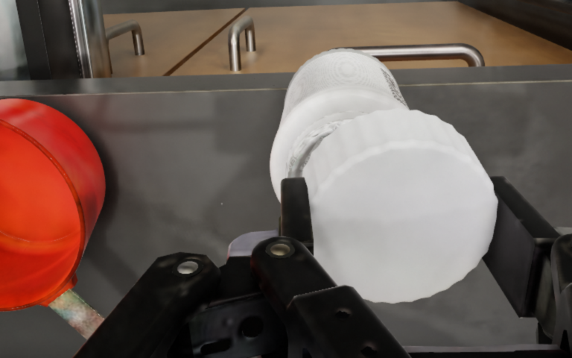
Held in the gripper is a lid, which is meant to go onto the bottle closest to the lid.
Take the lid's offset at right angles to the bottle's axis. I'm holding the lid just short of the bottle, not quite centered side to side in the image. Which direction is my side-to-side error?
Rightward.
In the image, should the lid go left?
Yes
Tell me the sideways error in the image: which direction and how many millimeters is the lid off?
Right, 10.2 mm
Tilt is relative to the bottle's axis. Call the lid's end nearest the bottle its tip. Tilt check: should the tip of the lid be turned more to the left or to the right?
right
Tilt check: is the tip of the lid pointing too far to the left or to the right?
left
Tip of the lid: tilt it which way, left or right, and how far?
4° to the right
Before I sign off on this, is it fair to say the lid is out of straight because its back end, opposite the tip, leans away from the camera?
Yes
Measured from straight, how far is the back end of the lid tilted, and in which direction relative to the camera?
9°, away from the camera
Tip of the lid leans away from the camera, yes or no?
No
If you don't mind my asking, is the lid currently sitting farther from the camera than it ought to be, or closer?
closer
